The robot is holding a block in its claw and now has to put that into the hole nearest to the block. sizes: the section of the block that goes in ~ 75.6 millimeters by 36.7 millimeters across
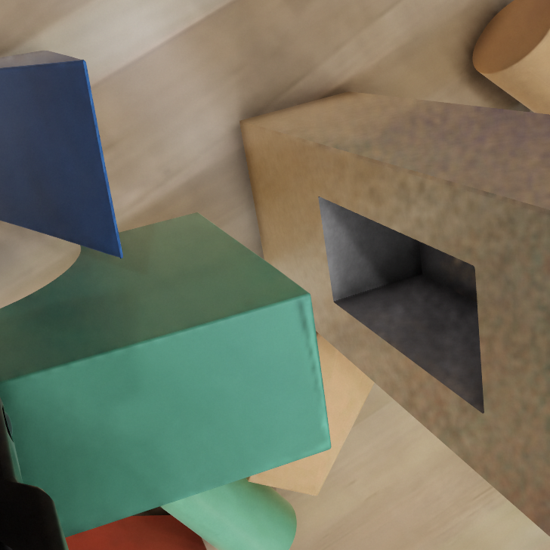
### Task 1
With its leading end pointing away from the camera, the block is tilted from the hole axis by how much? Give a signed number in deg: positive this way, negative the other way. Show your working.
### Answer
If it were straight, the block would be seen about 75° from end-on
It's seen about 74° from end-on
Its tail end leans 75 - 74 = 1° closer to the camera, so its leading end points farther from the camera
Answer: 1
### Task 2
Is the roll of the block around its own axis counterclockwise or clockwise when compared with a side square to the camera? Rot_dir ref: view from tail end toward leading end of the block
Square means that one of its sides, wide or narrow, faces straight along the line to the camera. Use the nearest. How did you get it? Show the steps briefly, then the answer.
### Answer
Across its leading end, its midline runs from (244, 242) to (265, 372)
Square to the camera, that would run from (234, 241) to (276, 379)
So it's rolled about 26° clockwise
Answer: Clockwise
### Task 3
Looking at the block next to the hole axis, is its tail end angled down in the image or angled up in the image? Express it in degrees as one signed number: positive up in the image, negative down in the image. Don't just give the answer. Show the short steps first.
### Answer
Leading end at (255, 309)
50 mm back along its center line: (64, 365)
If it were straight, that would be at (65, 369)
The difference has a component of 4.3 px up in the image
At about 4.13 px/mm, that's 4.3 / 4.13 = 1.0 mm
Its tail end leans asin(1.0 / 50) = 1° that way, so its leading end points down in the image
Answer: 1
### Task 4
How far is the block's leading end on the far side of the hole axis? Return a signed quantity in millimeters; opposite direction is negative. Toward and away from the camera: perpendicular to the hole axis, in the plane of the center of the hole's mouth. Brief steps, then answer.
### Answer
Leading end at (255, 309), hole at (388, 288)
Gap along the axis ≈ 43.1 mm
Pushed straight in, it lands at (406, 262)
Its miss has a component of 25.9 px closer to the camera
Scale that way ≈ 1.7 px/mm
Offset = 25.9 / 1.7 = 15.2 mm
Answer: -15.2
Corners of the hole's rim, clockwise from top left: (317, 195), (475, 266), (484, 414), (333, 302)
